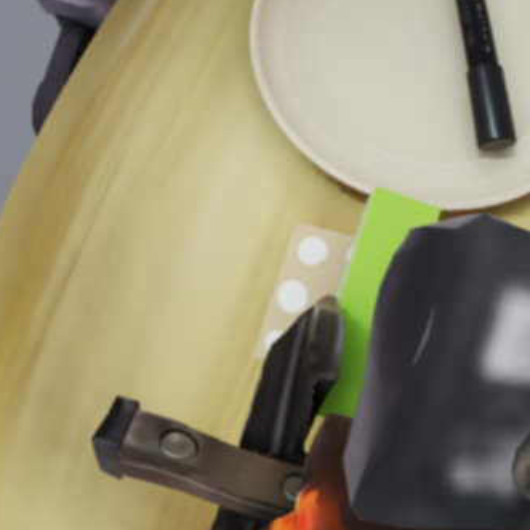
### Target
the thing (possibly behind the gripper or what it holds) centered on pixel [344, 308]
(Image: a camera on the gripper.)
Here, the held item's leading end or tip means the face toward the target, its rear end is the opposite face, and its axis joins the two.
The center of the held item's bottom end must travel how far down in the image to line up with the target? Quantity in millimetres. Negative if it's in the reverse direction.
-0.2

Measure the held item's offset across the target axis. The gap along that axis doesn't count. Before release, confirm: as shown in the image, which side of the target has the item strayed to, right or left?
Right

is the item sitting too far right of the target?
yes

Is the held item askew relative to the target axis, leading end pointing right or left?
Left

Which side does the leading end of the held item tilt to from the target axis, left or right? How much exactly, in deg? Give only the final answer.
Left, 9°

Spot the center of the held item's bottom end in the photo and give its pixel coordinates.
(369, 309)

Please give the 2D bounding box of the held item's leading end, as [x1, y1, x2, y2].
[300, 196, 430, 426]

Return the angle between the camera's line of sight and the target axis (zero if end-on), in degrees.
1°

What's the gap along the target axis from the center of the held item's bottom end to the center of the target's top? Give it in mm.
Hard to tell when looking along the axis: about 15 to 34 mm. A side view would settle it.

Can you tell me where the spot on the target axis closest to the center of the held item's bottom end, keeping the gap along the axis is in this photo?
(343, 308)

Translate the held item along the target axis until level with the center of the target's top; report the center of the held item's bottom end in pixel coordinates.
(367, 309)
